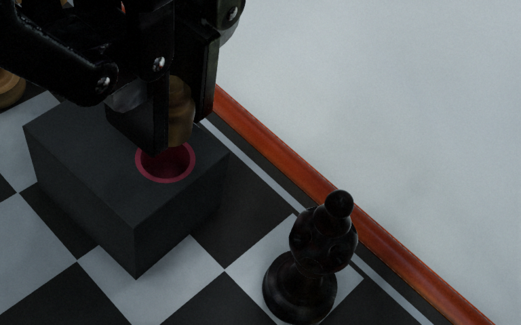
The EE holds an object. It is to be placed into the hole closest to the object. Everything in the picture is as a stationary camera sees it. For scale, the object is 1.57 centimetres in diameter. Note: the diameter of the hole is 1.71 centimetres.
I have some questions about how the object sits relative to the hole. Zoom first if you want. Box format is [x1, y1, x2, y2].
[90, 40, 230, 180]
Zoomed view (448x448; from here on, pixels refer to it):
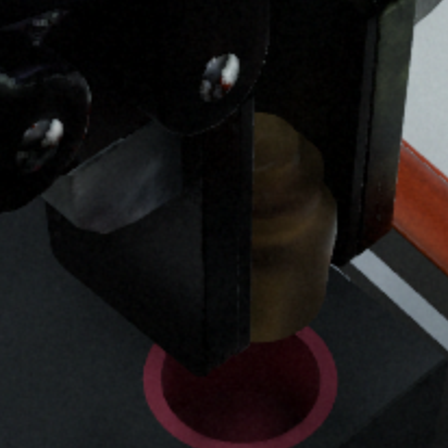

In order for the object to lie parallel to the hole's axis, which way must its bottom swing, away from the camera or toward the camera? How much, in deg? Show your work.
If it were straight, the object would be seen about 39° from end-on
It's seen about 37° from end-on
Its top leans 39 - 37 = 2° toward the camera, so its bottom points away from the camera
Answer: toward, 2°

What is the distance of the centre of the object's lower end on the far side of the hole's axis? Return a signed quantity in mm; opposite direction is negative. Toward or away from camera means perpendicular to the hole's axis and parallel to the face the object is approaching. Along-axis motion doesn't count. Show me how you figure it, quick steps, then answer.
Bottom at (256, 290), hole at (241, 378)
Gap along the axis ≈ 11.6 mm
Pushed straight in, it lands at (253, 356)
Its miss has a component of 22.5 px away from the camera
Scale that way ≈ 7.34 px/mm
Offset = 22.5 / 7.34 = 3.1 mm
Answer: 3.1
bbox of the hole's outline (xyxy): [161, 316, 320, 442]
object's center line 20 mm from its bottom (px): (258, 164)
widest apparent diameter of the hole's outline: 160 px
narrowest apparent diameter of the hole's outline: 126 px
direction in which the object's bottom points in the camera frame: [-0.14, 0.56, 0.82]
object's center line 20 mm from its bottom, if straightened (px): (262, 159)
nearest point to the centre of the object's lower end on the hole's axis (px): (243, 312)
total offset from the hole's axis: 3.3 mm
